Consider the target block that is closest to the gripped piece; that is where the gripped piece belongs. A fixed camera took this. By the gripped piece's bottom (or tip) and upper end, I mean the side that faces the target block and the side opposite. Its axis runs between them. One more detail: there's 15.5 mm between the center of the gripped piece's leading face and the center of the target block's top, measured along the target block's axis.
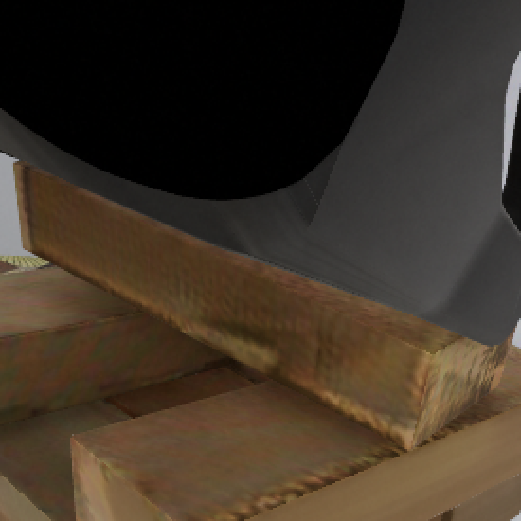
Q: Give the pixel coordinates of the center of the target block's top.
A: (229,415)
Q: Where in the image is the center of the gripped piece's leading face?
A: (245,314)
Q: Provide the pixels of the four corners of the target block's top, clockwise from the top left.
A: (111,396), (229,365), (346,433), (229,479)
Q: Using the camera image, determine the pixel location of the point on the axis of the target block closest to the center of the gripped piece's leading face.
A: (236,315)
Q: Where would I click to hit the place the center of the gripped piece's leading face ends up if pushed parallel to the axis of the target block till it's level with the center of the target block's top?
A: (237,413)
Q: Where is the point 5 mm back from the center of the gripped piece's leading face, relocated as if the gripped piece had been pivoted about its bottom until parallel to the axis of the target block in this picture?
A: (248,279)
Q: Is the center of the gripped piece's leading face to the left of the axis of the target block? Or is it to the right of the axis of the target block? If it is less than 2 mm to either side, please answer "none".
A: none
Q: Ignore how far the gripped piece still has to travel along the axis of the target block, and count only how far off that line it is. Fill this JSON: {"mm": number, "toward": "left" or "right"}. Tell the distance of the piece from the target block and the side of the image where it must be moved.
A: {"mm": 1.2, "toward": "left"}
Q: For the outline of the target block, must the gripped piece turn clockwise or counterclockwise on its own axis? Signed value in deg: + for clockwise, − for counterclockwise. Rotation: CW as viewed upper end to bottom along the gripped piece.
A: 8
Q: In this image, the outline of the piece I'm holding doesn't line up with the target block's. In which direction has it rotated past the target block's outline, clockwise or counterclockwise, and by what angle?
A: Counterclockwise, 8°.
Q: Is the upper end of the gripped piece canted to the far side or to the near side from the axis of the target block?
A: Near side
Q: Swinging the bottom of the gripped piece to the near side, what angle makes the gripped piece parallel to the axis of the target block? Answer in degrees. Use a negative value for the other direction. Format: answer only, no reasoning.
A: 5
